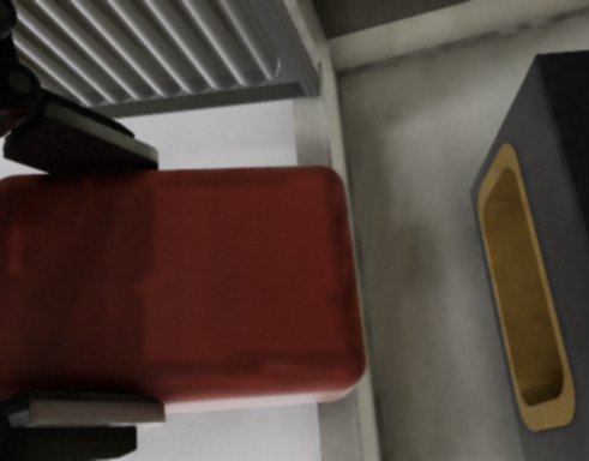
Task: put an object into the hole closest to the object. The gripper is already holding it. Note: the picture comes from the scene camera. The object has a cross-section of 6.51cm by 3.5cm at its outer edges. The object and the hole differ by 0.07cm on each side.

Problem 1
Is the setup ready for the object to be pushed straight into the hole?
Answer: Not yet. Tilt the object's back end 6 degrees farther from the camera, pivoting on its leading end. Shift the object 5 mm down in the image and 1 mm farther from the camera. Then push it straight in.

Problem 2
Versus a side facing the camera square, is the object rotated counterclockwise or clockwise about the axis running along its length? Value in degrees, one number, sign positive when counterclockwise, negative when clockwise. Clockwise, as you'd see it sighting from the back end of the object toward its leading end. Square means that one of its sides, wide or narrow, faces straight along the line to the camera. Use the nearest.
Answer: 18

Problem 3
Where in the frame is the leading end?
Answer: (350, 280)

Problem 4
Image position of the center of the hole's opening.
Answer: (517, 285)

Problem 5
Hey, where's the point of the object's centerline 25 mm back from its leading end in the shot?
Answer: (265, 285)

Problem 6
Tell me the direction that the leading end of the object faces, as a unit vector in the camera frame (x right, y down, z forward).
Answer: [0.99, -0.05, 0.10]

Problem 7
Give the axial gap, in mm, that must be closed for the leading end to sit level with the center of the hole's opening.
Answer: 49 mm

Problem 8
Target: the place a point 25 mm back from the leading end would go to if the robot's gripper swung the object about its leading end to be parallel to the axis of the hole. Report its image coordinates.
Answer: (265, 287)

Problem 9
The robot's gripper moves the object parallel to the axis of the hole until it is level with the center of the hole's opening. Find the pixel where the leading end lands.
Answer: (516, 267)
